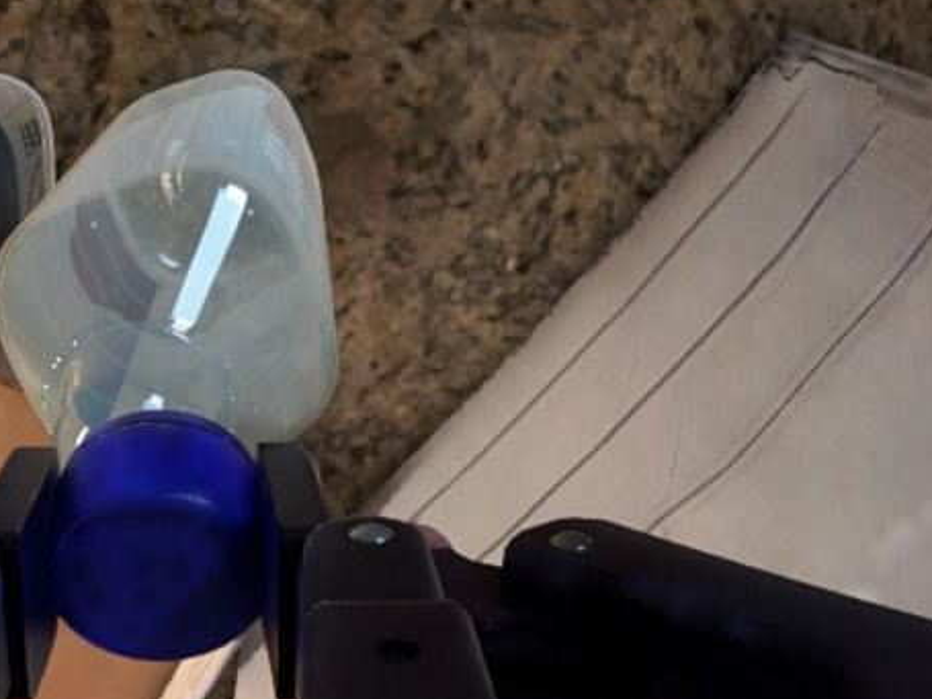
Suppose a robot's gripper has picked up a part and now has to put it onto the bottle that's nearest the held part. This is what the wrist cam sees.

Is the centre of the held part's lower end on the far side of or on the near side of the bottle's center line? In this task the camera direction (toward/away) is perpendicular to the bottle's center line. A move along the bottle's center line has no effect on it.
Near side

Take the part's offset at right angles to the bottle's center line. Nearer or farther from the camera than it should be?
nearer

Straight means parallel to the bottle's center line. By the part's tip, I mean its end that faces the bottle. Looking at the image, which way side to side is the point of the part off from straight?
Left

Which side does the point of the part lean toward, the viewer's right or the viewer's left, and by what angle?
The viewer's left, 7°

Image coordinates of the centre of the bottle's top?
[118, 472]

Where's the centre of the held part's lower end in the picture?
[160, 490]

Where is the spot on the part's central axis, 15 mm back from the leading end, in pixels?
[159, 556]

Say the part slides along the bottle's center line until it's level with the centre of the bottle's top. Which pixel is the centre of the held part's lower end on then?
[165, 471]

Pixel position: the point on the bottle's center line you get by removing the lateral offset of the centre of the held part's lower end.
[112, 491]
